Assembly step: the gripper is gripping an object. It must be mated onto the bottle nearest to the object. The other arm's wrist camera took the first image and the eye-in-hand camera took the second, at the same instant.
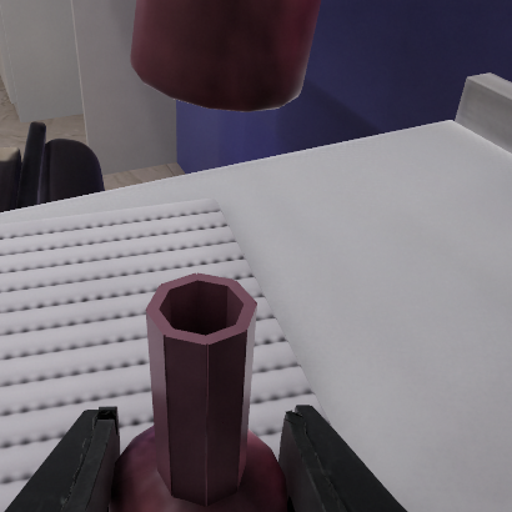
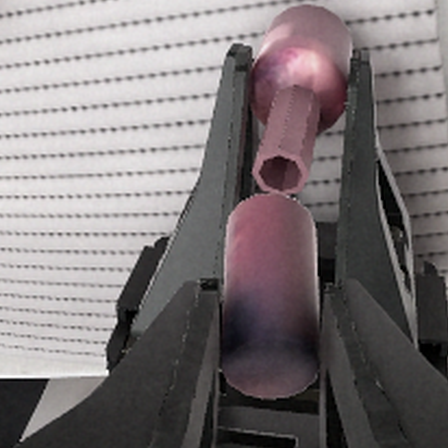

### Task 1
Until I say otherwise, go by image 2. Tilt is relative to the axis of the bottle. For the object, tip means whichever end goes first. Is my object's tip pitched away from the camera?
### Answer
Yes.
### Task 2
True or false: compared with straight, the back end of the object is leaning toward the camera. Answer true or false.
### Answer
true
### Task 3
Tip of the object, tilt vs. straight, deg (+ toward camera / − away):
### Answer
-3°
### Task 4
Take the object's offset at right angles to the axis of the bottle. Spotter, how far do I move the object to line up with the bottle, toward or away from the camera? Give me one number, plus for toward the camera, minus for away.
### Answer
-4.9 mm
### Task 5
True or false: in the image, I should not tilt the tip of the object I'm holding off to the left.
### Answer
True
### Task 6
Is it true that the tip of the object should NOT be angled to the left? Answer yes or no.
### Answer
yes
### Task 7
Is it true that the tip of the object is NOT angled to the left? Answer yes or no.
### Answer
no
